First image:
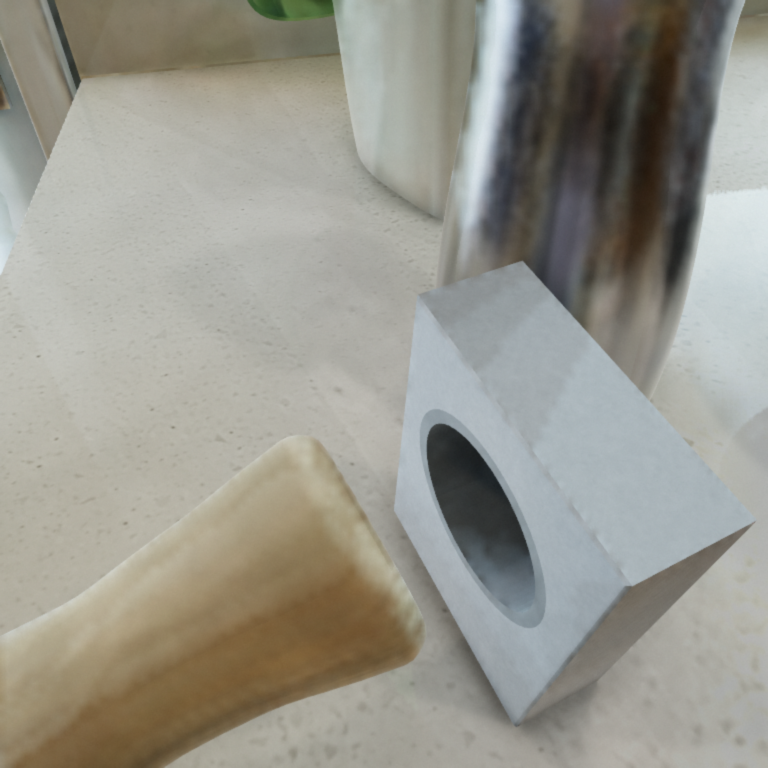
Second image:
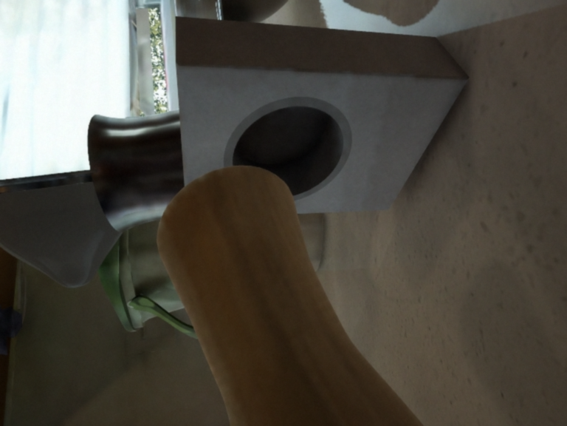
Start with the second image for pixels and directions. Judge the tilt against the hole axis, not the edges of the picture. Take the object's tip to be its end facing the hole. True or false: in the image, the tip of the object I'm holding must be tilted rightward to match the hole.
True
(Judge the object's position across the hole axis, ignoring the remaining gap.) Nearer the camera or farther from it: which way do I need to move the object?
Farther from it.
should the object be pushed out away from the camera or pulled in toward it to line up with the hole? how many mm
pushed out away from the camera, 10.7 mm
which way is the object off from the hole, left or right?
left
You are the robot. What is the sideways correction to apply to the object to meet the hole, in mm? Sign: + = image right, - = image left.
+25.1 mm
